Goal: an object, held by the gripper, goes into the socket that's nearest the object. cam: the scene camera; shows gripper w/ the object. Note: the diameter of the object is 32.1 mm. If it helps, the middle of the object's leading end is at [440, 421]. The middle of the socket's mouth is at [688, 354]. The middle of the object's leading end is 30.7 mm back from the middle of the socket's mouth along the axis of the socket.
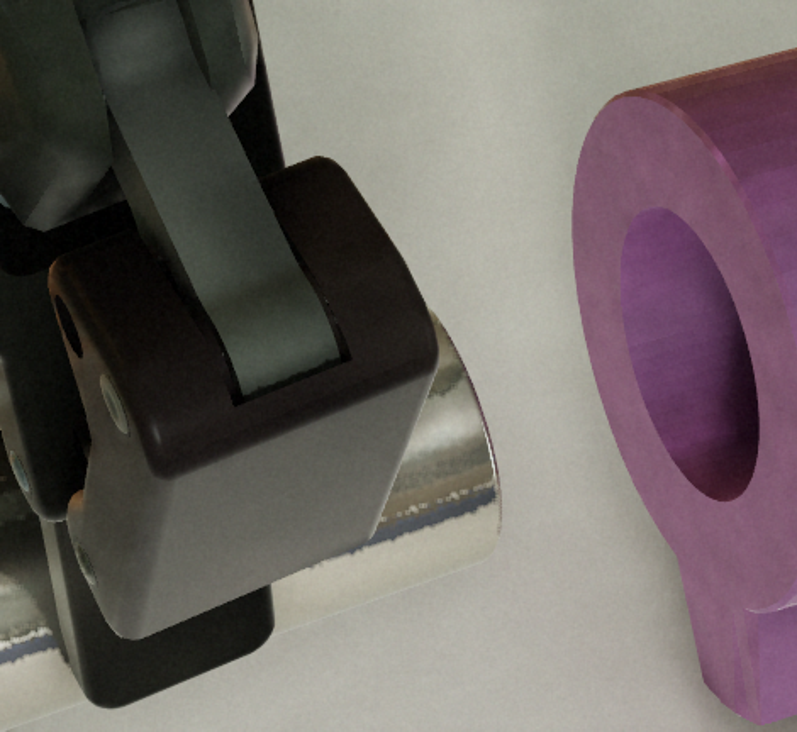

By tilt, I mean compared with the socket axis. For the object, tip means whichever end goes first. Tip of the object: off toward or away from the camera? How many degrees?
Toward, 2°
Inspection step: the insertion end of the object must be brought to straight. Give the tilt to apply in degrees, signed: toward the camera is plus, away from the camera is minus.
-2°
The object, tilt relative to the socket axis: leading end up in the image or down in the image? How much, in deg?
up, 3°
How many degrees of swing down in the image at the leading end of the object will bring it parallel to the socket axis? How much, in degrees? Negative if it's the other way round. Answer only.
3
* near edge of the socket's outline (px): [746, 338]
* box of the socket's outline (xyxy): [620, 206, 759, 500]
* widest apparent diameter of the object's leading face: 292 px
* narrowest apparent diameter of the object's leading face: 89 px
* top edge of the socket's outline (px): [646, 207]
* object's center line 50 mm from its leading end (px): [14, 566]
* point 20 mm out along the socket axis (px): [527, 399]
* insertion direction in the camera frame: [0.89, -0.25, 0.38]
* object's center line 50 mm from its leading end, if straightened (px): [10, 542]
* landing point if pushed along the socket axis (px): [689, 352]
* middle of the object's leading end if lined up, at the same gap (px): [439, 424]
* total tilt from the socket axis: 3°
